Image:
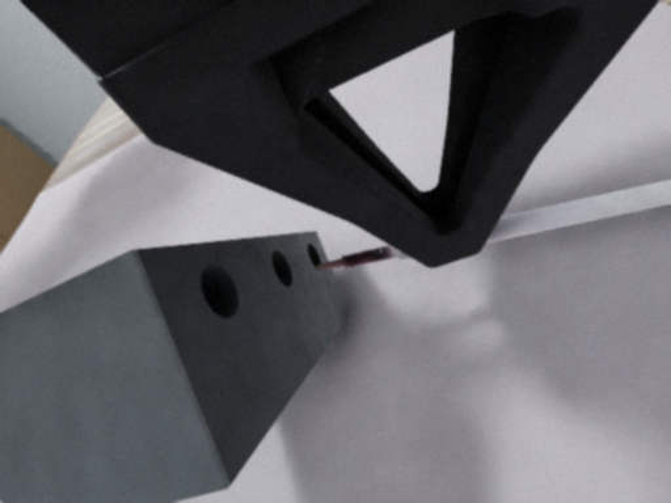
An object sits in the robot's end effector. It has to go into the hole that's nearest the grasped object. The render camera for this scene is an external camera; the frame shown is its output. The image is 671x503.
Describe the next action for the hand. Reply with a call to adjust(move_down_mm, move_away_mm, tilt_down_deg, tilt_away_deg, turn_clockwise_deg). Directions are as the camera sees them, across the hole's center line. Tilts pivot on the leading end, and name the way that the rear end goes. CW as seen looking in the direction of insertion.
adjust(-3.3, -5.3, -10, -8, 0)
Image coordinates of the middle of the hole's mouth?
[282, 268]
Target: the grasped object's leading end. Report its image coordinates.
[316, 268]
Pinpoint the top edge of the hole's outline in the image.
[275, 250]
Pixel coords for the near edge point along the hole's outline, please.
[274, 271]
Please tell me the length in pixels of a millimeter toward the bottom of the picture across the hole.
3.7
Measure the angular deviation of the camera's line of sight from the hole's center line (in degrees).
67 degrees
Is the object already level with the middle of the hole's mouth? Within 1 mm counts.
no
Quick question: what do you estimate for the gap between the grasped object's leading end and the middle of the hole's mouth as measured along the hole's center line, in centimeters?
0.7 cm
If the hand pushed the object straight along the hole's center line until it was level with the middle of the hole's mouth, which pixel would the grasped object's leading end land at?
[293, 276]
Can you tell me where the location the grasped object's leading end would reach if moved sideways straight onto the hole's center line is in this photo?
[305, 259]
